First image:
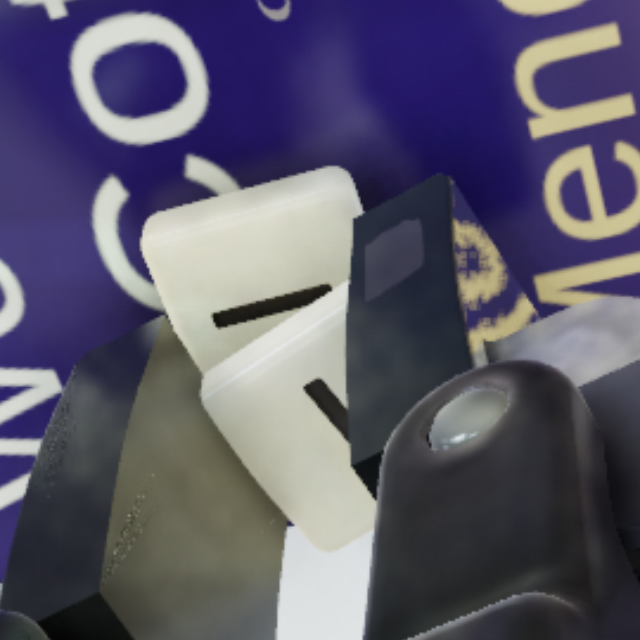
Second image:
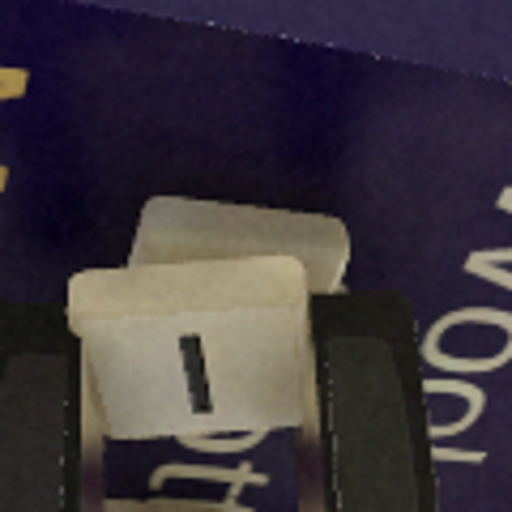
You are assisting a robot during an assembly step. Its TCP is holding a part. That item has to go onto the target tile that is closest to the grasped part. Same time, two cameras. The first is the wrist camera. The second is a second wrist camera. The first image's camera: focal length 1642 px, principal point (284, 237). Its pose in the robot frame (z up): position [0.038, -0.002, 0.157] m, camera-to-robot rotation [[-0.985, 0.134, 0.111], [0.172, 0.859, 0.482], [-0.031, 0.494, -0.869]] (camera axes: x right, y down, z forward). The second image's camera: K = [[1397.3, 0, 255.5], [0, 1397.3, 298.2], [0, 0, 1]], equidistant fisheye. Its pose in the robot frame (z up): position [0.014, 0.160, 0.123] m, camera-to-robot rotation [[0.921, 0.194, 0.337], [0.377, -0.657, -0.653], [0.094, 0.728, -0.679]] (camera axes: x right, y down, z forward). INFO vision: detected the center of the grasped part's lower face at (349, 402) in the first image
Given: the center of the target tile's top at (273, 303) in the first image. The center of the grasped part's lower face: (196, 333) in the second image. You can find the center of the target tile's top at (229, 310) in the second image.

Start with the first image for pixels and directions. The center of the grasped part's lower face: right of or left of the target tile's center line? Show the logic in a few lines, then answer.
Leading end at (349, 402), target tile at (273, 303)
Gap along the axis ≈ 8.9 mm
Pushed straight on, it lands at (348, 344)
Its miss has a component of 76.5 px right
Scale that way ≈ 11.27 px/mm
Offset = 76.5 / 11.27 = 6.8 mm
Final answer: right
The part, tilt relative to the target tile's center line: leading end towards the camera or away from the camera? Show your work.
If it were straight, the part would be seen about 35° from end-on
It's seen about 30° from end-on
Its rear end leans 35 - 30 = 5° towards the camera, so its leading end points away from the camera
Final answer: away
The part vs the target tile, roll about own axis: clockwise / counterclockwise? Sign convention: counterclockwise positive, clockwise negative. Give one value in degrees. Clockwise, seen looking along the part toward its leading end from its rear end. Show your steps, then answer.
Across its leading end, its midline runs from (258, 459) to (443, 343)
Matched to the target tile, that would run from (241, 431) to (459, 373)
So it's rolled about 19° counterclockwise
Final answer: +19
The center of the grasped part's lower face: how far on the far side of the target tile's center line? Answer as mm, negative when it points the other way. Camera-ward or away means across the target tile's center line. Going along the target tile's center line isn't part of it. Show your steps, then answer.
The first image: leading end at (349, 402), target tile at (273, 303)
The second image: leading end at (196, 333), target tile at (229, 310)
Let g be the gap along the axis, d the offset away from the first image's camera, and s the offset to the right in the first image
s ≈ 6.8 mm
In the first image it looks 7.9 mm out along the axis: 0.53 g + 0.85 d - 0.04 s = 7.9
In the second image it looks 1.7 mm out along the axis: 0.74 g - 0.54 d - 0.4 s = 1.7
Solving: g = 8.9 mm, d = 4.0 mm
Final answer: +4.0
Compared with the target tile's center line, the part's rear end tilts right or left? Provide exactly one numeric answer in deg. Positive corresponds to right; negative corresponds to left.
+1
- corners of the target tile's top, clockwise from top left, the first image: (132, 239), (347, 182), (409, 365), (205, 415)
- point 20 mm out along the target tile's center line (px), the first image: (263, 439)
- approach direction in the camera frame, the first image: [0.03, -0.49, 0.87]
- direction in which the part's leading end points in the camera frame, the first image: [0.02, -0.42, 0.91]
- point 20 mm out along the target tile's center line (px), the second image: (248, 484)
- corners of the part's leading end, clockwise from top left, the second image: (65, 270), (302, 251), (313, 390), (103, 405)
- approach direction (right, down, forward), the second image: [-0.09, -0.73, 0.68]
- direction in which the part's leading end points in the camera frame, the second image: [-0.04, -0.77, 0.63]
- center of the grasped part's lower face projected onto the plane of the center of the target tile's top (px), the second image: (189, 259)
